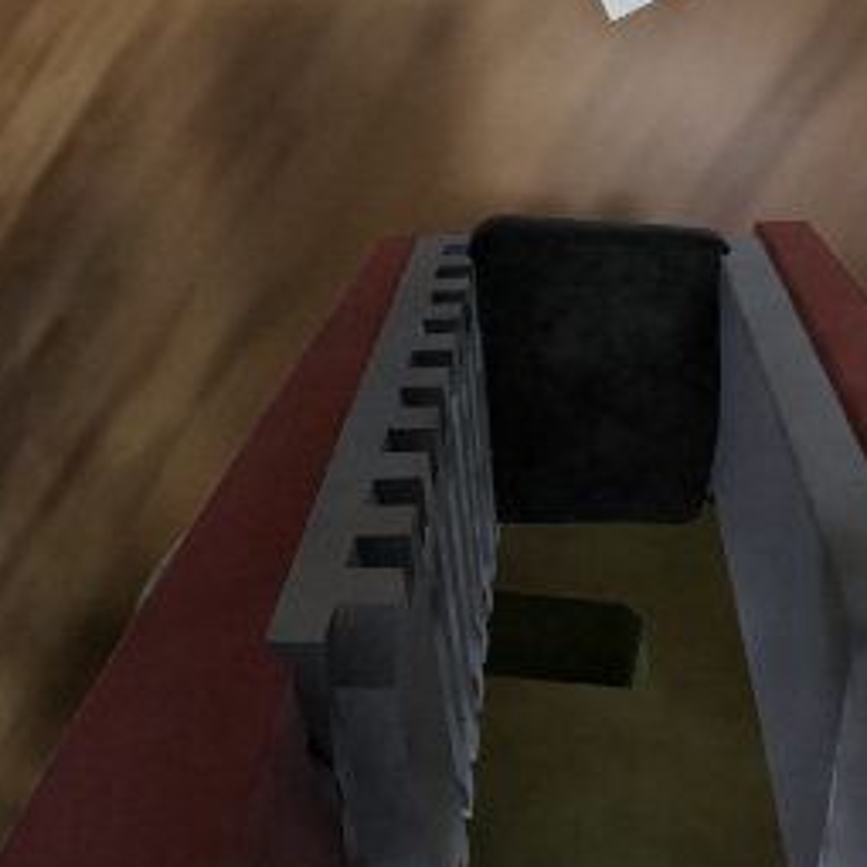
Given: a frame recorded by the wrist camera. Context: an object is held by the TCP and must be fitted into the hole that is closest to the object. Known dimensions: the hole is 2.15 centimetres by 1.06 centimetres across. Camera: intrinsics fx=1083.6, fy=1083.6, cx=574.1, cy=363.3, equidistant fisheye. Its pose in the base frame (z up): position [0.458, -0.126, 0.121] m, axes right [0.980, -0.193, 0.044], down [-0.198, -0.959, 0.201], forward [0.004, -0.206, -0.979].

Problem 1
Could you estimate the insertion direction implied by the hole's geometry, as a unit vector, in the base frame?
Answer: [-0.31, -0.92, -0.24]
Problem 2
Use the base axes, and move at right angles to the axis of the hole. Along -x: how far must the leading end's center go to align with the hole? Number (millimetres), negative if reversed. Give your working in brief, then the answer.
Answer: Move right ≈ -4.4 mm, along [0.94, -0.34, 0.09]
Move to the far side ≈ 2.8 mm, along [0.16, 0.20, -0.97]
x: -4.4 × 0.94 + 2.8 × 0.16 = -3.7 mm
So: 3.7
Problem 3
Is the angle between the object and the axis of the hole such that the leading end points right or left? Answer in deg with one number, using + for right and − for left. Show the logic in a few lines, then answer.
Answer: Leading end at (591, 518)
20 mm back along its center line: (607, 247)
If it were straight, that would be at (638, 250)
The difference has a component of 31.6 px left
At about 16.08 px/mm, that's 31.6 / 16.08 = 2.0 mm
Its tail end leans asin(2.0 / 20) = 6° that way, so its leading end points right
So: 6
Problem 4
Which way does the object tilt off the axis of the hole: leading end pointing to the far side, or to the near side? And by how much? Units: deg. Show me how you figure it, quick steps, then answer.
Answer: Leading end at (591, 518)
20 mm back along its center line: (607, 247)
If it were straight, that would be at (638, 250)
The difference has a component of 0.9 px to the near side
At about 5.14 px/mm, that's 0.9 / 5.14 = 0.2 mm
Its tail end leans asin(0.2 / 20) = 1° that way, so its leading end points to the far side
So: far side, 1 deg
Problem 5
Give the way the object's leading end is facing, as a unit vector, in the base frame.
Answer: [-0.22, -0.95, -0.24]
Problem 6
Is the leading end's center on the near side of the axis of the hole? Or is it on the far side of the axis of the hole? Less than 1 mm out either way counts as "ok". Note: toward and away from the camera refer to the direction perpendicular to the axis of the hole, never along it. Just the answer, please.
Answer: near side
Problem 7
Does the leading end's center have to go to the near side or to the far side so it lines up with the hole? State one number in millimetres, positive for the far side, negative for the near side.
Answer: 2.8
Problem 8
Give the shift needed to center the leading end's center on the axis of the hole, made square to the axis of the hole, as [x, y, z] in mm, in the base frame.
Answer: [-3.7, 2.1, -3.1]
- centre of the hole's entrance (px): (513, 632)
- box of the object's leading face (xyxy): [479, 498, 701, 539]
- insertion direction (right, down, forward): [-0.14, 0.90, 0.42]
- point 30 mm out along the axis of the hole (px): (564, 279)
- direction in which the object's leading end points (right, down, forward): [-0.04, 0.90, 0.43]
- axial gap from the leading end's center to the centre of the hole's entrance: 13.8 mm
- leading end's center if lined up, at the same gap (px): (534, 487)
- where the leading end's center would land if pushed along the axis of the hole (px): (565, 664)
